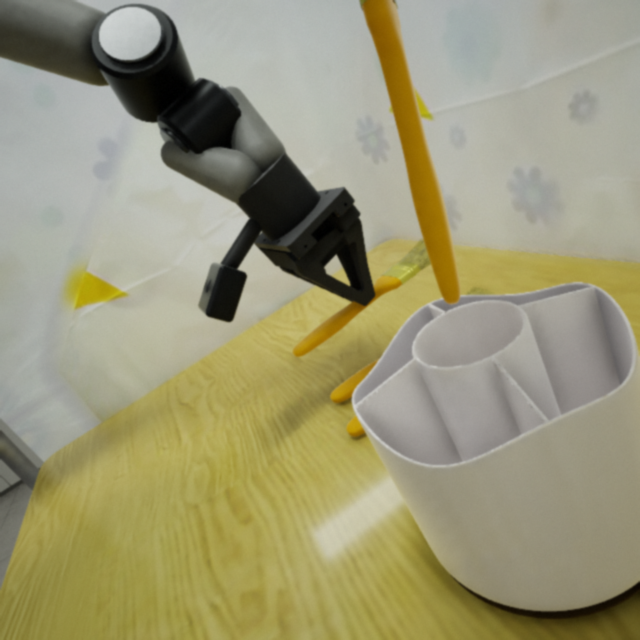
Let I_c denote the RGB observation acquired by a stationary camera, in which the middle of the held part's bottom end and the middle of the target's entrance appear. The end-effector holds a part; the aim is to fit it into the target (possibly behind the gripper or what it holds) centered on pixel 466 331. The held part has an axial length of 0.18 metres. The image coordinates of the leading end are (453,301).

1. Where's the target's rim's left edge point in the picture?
(414,350)
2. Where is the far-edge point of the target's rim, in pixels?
(456,308)
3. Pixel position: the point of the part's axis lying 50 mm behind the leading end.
(425,189)
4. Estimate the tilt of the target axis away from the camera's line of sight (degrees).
59°
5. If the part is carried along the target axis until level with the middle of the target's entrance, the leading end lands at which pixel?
(466,331)
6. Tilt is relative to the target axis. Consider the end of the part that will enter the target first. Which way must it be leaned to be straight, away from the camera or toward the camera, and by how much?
Away from the camera, 6°
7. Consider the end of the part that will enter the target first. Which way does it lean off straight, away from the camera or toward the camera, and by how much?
Toward the camera, 6°
